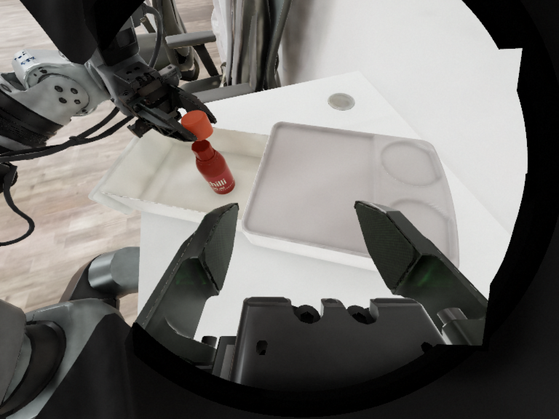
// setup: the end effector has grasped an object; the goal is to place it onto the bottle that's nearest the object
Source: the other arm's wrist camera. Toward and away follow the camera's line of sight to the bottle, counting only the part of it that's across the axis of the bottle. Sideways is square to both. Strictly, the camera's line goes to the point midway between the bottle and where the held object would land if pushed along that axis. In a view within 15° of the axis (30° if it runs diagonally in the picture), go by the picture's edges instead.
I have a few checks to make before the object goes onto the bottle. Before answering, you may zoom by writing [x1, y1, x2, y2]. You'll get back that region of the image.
[160, 90, 260, 190]
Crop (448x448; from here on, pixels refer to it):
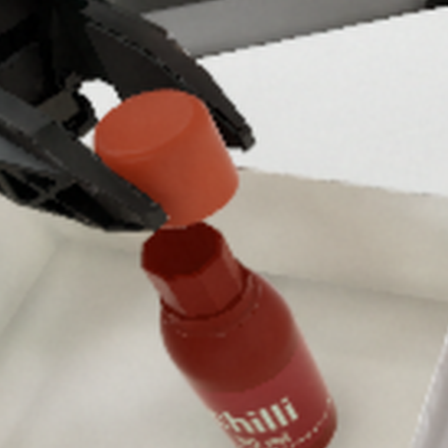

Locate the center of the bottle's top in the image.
[181, 249]

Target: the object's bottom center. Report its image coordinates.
[186, 191]

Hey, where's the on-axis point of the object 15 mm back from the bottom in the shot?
[157, 140]

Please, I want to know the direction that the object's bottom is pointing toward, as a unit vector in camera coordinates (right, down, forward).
[0.09, 0.48, 0.87]

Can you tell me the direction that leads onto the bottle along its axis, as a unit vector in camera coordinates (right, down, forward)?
[0.02, 0.41, 0.91]

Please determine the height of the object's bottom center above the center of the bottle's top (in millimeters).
16.8

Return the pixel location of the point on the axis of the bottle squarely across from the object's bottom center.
[154, 202]

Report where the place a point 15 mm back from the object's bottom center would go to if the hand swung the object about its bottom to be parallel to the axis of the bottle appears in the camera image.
[160, 143]

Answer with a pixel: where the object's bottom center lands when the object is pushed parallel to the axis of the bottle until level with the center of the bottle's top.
[212, 238]

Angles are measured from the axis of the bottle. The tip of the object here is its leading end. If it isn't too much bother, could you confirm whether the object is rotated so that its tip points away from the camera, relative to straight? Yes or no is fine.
No

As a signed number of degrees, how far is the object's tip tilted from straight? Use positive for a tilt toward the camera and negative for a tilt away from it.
+6°

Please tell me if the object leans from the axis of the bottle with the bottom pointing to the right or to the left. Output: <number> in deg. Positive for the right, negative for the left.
1

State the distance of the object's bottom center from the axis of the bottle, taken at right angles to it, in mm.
9.2
